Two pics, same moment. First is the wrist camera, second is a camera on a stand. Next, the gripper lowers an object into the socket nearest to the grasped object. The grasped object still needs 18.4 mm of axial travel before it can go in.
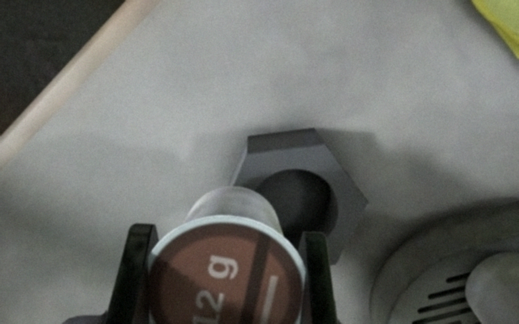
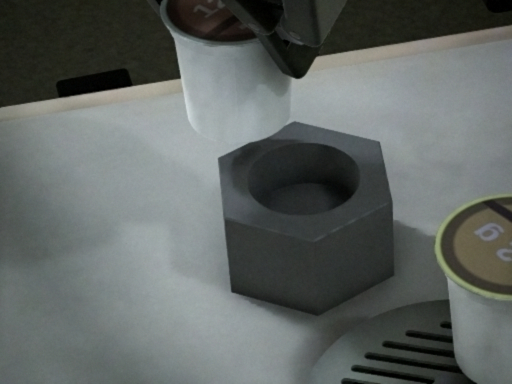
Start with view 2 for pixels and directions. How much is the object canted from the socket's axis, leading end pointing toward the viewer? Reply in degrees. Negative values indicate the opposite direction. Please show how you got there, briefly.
If it were straight, the object would be seen about 52° from end-on
It's seen about 54° from end-on
Its rear end leans 54 - 52 = 2° away from the viewer, so its leading end points toward the viewer
So: 2

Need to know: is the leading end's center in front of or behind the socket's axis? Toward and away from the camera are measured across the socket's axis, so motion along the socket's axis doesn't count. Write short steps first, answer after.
View 2: leading end at [239, 113], socket at [303, 178]
View 1: leading end at [233, 228], socket at [293, 212]
Let g be the gap along the axis, d the offset away from view 2's camera, and s the offset to the right in view 2
s ≈ -20.5 mm
In view 2 it looks 23.7 mm out along the axis: 0.77 g + 0.64 d + 0.01 s = 23.7
In view 1 it looks 1.0 mm out along the axis: 0.4 g - 0.86 d - 0.33 s = 1.0
Solving: g = 18.4 mm, d = 15.2 mm
So: behind

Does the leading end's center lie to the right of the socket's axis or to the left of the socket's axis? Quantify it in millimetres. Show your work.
Leading end at [239, 113], socket at [303, 178]
Gap along the axis ≈ 18.4 mm
Pushed straight in, it lands at [243, 155]
Its miss has a component of 58.4 px to the left
Scale that way ≈ 2.85 px/mm
Offset = 58.4 / 2.85 = 20.5 mm
So: 20.5 mm left
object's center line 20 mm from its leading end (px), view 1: [230, 252]
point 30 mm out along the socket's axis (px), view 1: [301, 244]
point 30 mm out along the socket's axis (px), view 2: [299, 110]
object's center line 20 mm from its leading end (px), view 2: [236, 66]
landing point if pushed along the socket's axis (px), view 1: [235, 210]
